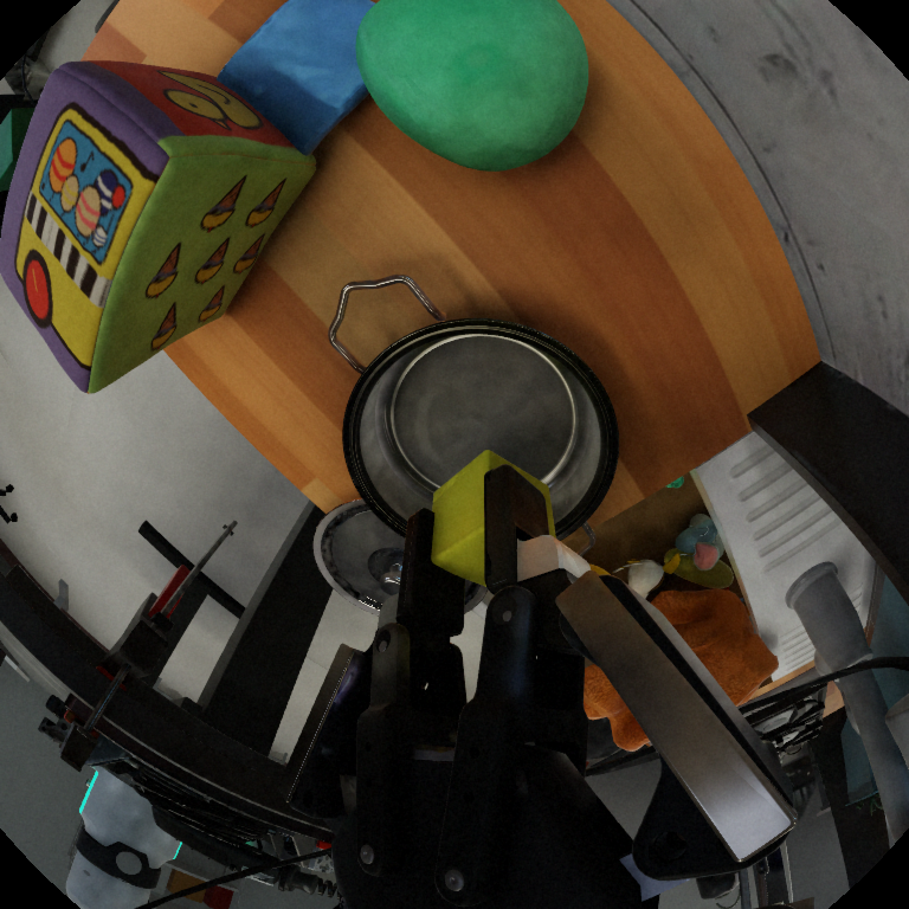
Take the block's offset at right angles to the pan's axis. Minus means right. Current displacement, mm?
-5 mm
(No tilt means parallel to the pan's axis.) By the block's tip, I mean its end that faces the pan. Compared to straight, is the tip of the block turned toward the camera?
Yes
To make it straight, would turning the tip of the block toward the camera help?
No
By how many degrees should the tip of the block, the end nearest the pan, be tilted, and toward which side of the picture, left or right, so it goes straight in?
4.7° to the right
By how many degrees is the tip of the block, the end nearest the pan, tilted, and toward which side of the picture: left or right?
4.7° to the left
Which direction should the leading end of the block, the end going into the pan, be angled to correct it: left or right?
right
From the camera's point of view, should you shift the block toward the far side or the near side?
The near side
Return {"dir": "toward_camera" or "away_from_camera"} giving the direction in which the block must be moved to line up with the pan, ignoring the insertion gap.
{"dir": "toward_camera"}
